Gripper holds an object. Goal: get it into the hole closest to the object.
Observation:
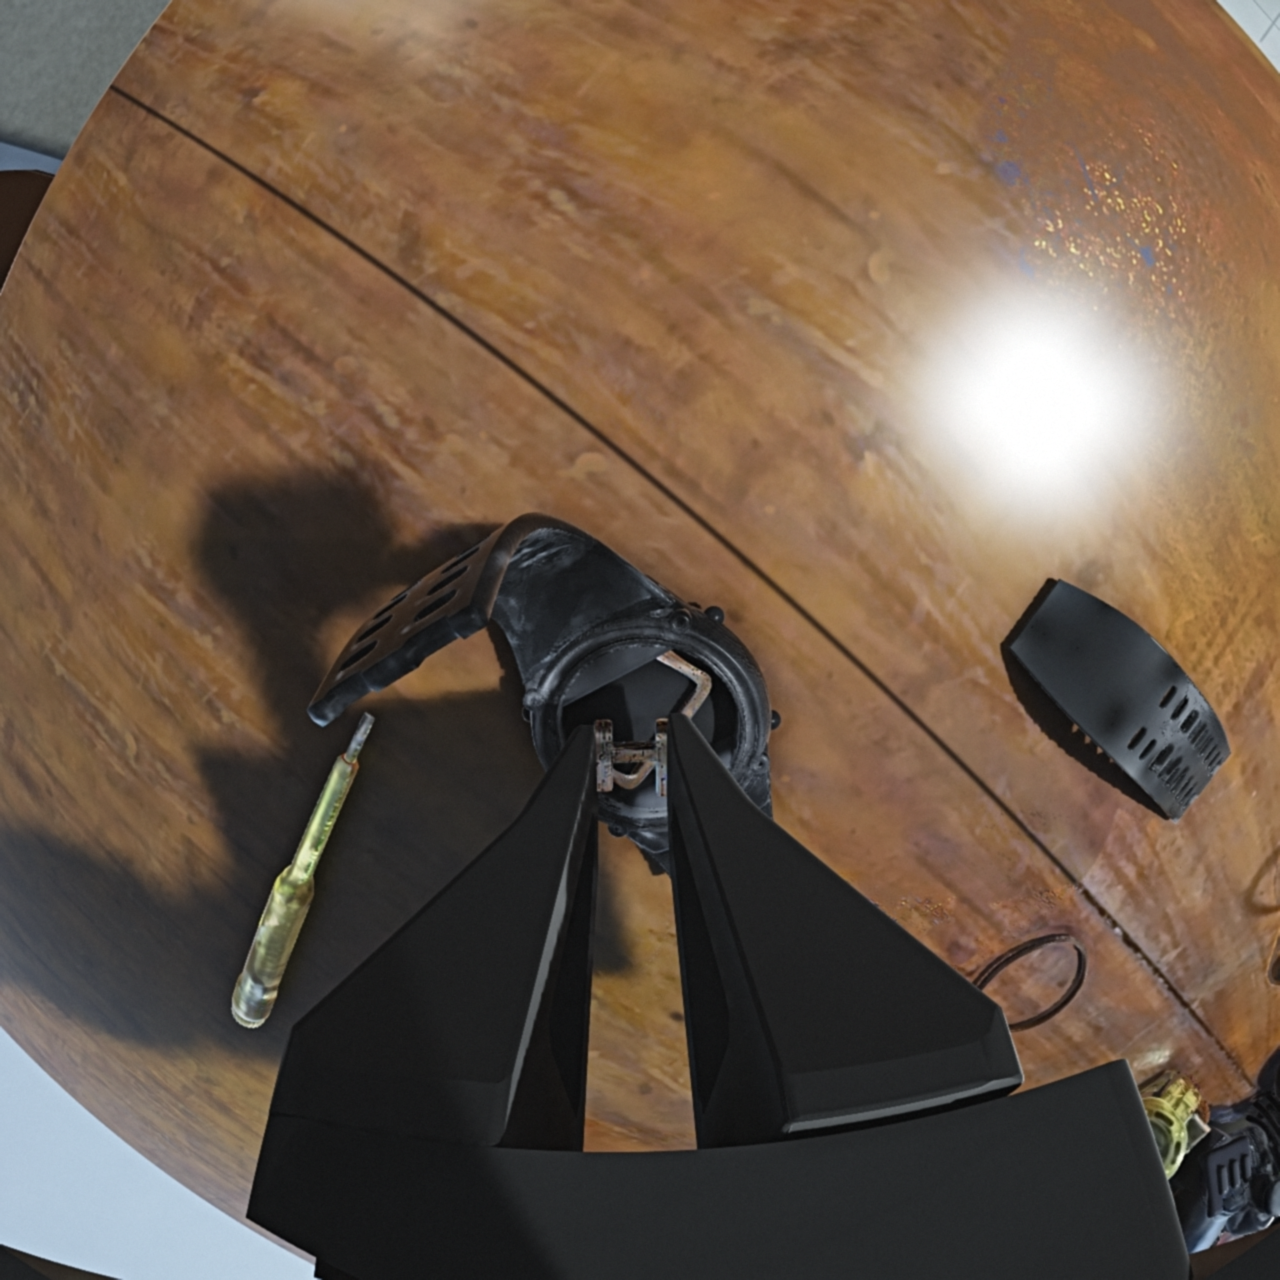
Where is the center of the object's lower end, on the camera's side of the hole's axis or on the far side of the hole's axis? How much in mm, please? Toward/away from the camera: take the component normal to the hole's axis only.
0.0 mm
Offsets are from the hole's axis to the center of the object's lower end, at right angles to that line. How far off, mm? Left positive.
1.6 mm
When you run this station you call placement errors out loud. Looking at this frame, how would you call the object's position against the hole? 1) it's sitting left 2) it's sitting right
1
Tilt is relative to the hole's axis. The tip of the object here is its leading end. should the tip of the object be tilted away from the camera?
no
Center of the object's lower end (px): (634, 754)
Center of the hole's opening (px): (646, 734)
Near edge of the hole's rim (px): (664, 645)
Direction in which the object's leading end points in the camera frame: [-0.01, -0.22, 0.98]
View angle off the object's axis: 22°
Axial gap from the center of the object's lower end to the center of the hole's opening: 9.5 mm
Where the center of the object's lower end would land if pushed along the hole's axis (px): (638, 732)
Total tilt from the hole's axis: 7°
